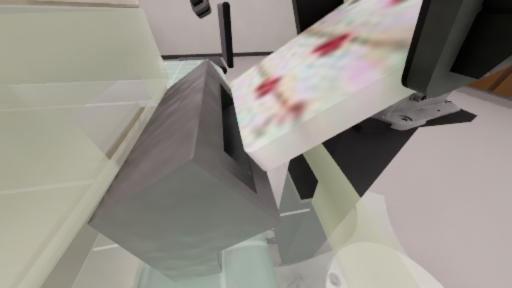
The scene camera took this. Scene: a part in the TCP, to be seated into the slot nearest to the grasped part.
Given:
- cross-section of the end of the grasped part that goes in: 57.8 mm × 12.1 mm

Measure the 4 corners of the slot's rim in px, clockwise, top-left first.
(220, 82), (235, 103), (251, 175), (223, 151)
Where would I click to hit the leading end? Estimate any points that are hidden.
(241, 118)
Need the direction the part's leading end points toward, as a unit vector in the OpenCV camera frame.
[-0.85, 0.50, 0.19]
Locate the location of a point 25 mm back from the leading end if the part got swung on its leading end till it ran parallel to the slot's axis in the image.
(291, 86)
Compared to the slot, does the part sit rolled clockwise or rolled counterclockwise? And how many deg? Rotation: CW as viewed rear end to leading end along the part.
Counterclockwise, 1 degree
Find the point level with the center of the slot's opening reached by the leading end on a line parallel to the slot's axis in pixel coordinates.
(231, 124)
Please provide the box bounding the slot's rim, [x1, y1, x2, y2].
[220, 82, 251, 175]
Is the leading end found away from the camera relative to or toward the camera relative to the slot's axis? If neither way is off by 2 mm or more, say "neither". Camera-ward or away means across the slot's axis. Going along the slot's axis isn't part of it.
Toward
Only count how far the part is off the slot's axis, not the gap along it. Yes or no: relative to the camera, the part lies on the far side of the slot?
No
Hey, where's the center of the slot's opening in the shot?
(232, 118)
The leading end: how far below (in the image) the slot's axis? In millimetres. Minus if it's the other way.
2.4
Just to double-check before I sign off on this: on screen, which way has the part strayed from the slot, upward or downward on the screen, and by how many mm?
Downward, 2.4 mm
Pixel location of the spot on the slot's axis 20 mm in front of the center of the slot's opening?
(266, 95)
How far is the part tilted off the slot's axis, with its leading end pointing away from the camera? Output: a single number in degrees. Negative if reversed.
-1
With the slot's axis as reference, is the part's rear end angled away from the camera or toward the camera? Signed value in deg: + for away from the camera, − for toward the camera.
1
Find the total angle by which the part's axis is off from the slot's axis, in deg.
1 degree
